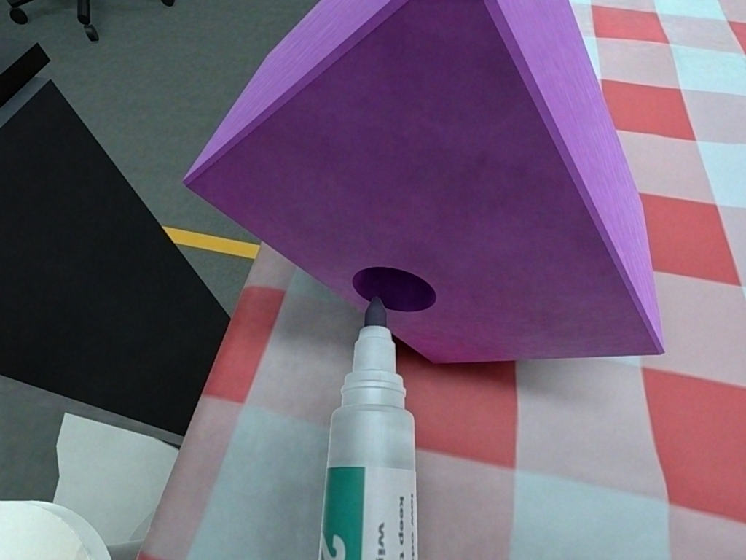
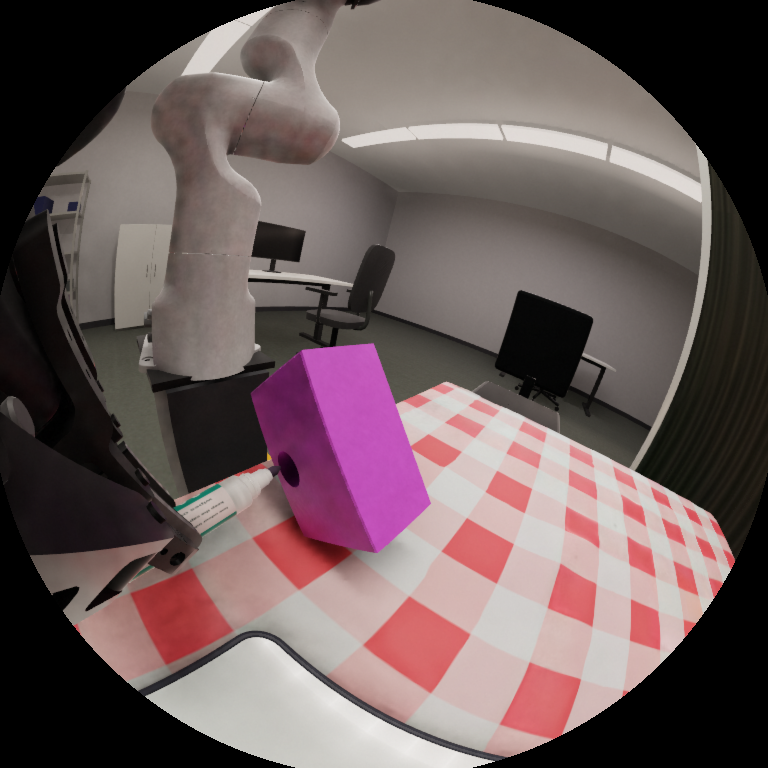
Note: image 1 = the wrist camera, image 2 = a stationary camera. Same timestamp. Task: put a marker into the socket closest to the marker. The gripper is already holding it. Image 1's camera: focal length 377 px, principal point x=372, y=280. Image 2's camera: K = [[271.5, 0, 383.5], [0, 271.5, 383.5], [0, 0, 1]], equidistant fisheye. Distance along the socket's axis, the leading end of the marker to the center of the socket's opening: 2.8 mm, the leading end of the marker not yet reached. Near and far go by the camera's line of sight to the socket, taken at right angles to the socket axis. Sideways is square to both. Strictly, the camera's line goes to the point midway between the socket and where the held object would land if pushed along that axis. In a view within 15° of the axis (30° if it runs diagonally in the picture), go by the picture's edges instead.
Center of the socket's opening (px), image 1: x=393, y=291
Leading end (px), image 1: x=376, y=297
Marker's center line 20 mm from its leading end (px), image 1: x=373, y=383
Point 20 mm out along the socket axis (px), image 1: x=373, y=372
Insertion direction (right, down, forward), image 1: [0.24, -0.84, 0.49]
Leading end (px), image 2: x=280, y=466
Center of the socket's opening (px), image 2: x=288, y=469
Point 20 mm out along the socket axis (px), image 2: x=255, y=483
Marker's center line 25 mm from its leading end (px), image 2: x=243, y=489
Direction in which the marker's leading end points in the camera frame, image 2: [0.45, -0.23, 0.86]
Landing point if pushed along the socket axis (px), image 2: x=284, y=465
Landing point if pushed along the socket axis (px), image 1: x=379, y=287
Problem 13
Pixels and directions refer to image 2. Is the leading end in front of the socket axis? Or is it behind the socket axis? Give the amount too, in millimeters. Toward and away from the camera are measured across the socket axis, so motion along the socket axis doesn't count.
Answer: 2.0 mm behind
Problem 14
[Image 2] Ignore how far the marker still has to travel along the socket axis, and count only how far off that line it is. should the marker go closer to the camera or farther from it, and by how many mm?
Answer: closer to the camera, 2.0 mm
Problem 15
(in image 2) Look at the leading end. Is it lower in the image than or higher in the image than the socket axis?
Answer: Higher
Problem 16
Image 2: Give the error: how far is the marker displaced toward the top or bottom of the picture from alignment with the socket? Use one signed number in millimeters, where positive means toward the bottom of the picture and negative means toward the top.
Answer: -2.9 mm
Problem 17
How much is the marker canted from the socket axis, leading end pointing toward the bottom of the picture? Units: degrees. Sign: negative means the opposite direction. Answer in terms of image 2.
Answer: -8
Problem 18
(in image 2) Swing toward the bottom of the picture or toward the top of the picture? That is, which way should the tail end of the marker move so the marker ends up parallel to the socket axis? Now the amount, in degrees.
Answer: 8 deg up
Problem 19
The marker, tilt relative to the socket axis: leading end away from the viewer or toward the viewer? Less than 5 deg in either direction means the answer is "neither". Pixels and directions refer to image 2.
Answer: Away
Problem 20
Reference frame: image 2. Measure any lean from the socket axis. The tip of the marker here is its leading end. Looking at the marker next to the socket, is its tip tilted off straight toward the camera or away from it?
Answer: Its tip is tilted off away from the camera.
